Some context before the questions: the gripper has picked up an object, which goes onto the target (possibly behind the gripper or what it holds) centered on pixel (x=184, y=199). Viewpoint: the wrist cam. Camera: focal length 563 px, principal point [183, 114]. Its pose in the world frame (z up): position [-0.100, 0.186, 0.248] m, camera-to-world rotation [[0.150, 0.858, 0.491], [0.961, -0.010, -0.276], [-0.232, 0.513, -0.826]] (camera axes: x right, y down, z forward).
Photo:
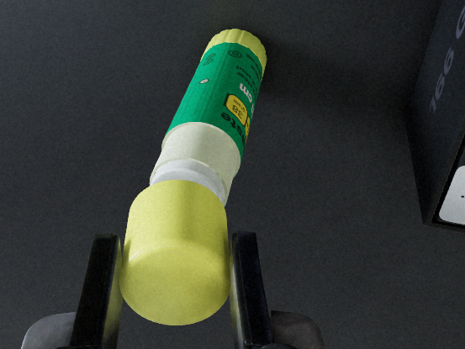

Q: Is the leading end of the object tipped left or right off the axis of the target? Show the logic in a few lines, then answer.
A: Leading end at [177, 220]
20 mm back along its center line: [175, 264]
If it were straight, that would be at [160, 266]
The difference has a component of 13.1 px right
At about 3.52 px/mm, that's 13.1 / 3.52 = 3.7 mm
Its tail end leans asin(3.7 / 20) = 11° that way, so its leading end points left
=> Left

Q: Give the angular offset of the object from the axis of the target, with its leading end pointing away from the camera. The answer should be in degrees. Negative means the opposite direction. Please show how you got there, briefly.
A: Leading end at [177, 220]
20 mm back along its center line: [175, 264]
If it were straight, that would be at [160, 266]
The difference has a component of 6.4 px closer to the camera
At about 2.39 px/mm, that's 6.4 / 2.39 = 2.7 mm
Its tail end leans asin(2.7 / 20) = 8° that way, so its leading end points farther from the camera
=> 8

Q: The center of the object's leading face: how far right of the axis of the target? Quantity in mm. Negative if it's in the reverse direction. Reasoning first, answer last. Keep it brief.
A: Leading end at [177, 220], target at [184, 199]
Gap along the axis ≈ 9.9 mm
Pushed straight on, it lands at [184, 199]
Its miss has a component of 0.2 px right
Scale that way ≈ 3.04 px/mm
Offset = 0.2 / 3.04 = 0.1 mm
=> 0.1

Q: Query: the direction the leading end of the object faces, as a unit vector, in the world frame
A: [0.05, -0.23, -0.97]

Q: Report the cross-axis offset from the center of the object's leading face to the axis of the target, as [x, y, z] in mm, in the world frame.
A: [-0.1, 0.0, 0.0]

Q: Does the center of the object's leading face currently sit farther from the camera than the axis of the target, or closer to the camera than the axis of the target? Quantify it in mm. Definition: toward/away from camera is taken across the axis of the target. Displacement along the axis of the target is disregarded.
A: Farther, 0.1 mm
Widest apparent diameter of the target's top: 75 px
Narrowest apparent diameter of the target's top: 56 px
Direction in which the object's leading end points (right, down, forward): [0.02, -0.46, 0.89]
